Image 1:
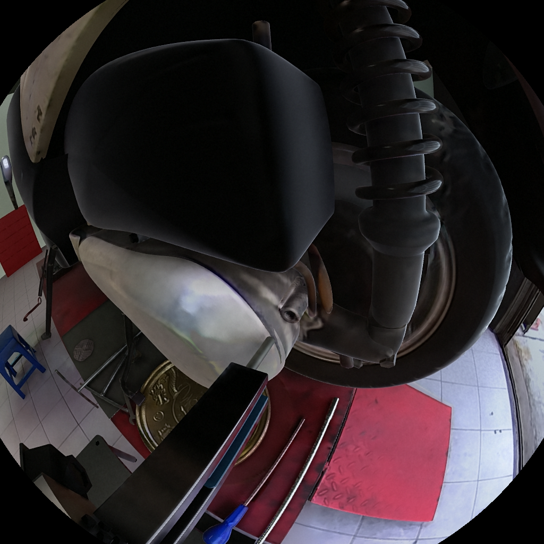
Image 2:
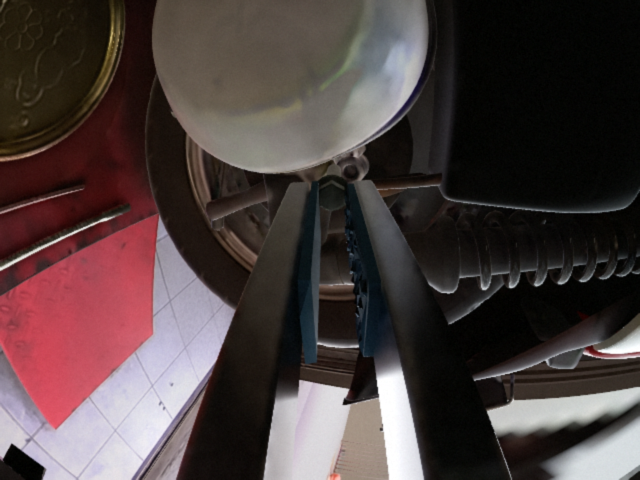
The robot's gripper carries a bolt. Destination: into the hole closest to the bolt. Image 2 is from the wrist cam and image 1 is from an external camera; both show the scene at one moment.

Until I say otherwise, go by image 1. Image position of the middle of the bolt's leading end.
[270, 339]

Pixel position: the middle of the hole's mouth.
[289, 315]

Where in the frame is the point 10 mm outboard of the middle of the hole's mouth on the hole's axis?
[282, 325]

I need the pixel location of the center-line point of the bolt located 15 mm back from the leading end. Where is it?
[260, 355]

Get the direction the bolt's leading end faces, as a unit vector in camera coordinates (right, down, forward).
[0.40, -0.37, 0.84]

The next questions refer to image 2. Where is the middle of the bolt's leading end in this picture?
[334, 170]

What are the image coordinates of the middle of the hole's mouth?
[349, 171]

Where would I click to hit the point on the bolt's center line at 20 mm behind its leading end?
[333, 181]

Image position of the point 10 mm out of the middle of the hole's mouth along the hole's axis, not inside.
[346, 174]

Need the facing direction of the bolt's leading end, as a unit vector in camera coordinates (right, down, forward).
[0.07, -0.43, 0.90]

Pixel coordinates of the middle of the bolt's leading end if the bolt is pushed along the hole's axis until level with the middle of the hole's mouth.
[342, 164]

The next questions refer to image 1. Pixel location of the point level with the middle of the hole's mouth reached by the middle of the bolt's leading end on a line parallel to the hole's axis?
[285, 318]

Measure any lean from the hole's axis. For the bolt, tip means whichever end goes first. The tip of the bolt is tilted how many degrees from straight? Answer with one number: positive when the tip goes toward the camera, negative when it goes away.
-11°

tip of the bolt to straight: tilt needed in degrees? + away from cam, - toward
-11°

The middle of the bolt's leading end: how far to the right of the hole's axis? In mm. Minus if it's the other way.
-1.6

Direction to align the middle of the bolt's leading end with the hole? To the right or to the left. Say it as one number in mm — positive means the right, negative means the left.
1.6

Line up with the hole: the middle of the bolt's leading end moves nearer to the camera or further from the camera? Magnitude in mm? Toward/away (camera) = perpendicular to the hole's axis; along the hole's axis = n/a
4.4 mm nearer

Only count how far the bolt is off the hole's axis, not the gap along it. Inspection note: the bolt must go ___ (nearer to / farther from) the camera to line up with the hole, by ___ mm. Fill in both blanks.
Nearer to, 4.4 mm

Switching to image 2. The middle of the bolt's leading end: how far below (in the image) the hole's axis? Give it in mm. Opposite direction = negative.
-3.2

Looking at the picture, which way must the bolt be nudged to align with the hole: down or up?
Down
